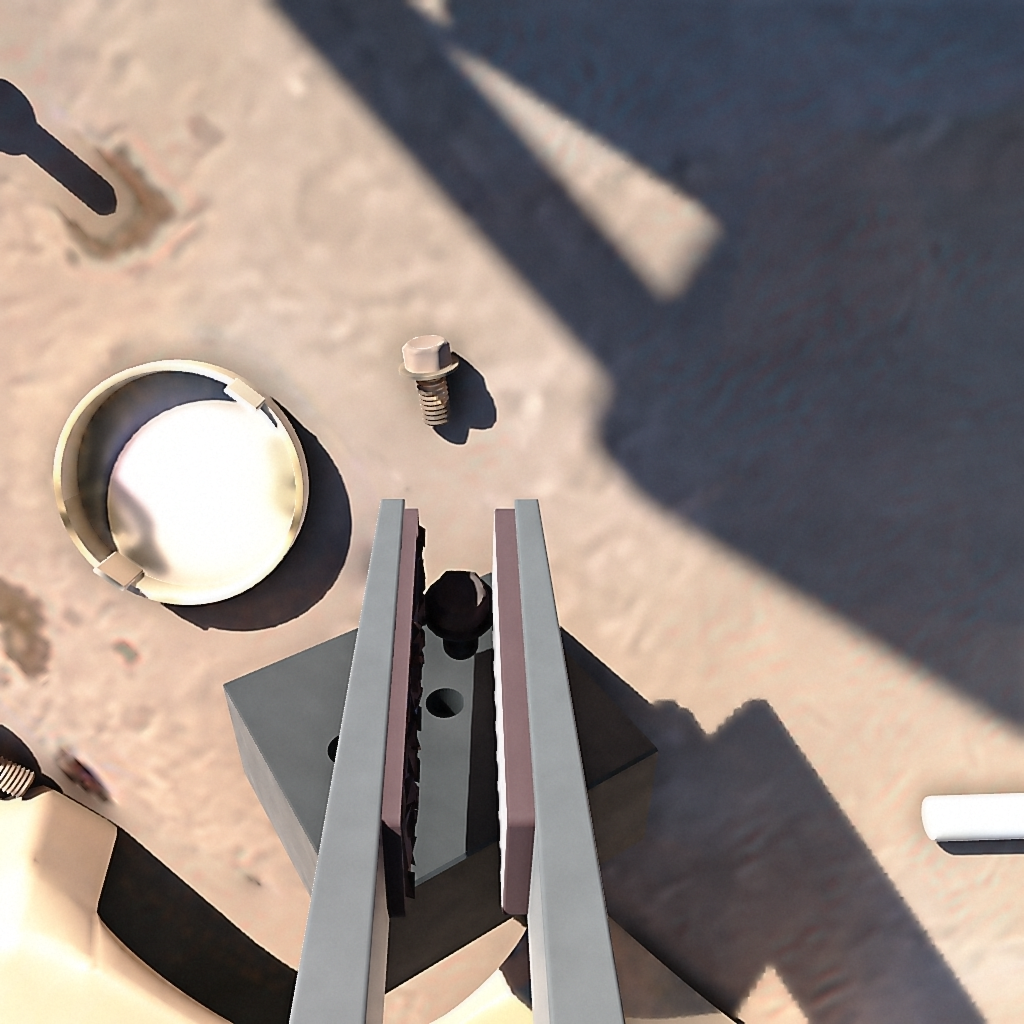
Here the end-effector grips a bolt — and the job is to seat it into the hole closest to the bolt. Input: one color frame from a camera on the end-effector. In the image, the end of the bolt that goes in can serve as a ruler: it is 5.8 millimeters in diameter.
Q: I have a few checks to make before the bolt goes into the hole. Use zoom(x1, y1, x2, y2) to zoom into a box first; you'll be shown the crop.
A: zoom(280, 480, 530, 730)
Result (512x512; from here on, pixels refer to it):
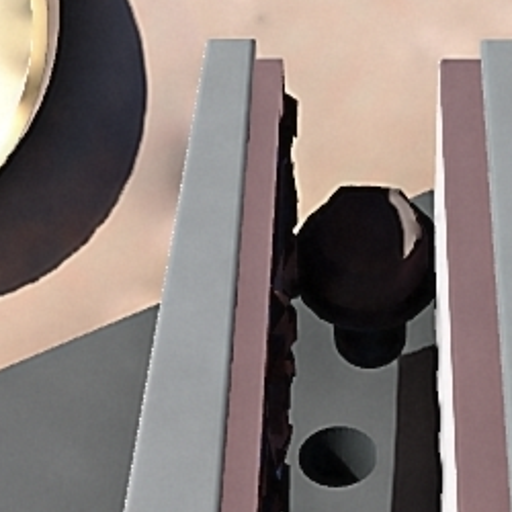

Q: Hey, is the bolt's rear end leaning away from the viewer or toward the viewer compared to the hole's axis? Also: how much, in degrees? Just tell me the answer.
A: Toward, 18.6°

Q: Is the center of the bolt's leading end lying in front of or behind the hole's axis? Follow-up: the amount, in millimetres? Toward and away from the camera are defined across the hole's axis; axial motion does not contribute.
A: Behind, 3.2 mm

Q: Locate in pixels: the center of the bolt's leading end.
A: [370, 338]

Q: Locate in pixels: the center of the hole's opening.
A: [338, 456]

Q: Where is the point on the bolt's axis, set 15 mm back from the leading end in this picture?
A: [367, 250]

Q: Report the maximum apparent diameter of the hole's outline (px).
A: 79 px

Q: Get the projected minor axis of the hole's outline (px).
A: 60 px

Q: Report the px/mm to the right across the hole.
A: 12.2

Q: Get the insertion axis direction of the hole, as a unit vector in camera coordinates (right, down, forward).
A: [-0.01, 0.79, 0.62]

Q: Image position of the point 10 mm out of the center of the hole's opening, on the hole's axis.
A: [334, 371]

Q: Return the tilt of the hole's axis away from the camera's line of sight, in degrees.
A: 41.1°

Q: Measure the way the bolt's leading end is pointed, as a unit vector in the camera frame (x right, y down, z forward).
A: [-0.03, 0.55, 0.83]

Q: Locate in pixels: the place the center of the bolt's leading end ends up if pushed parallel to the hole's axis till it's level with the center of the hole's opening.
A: [372, 425]

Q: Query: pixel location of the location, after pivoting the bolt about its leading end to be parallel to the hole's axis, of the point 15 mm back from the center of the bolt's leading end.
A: [366, 199]

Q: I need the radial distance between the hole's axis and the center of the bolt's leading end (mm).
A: 4.4 mm
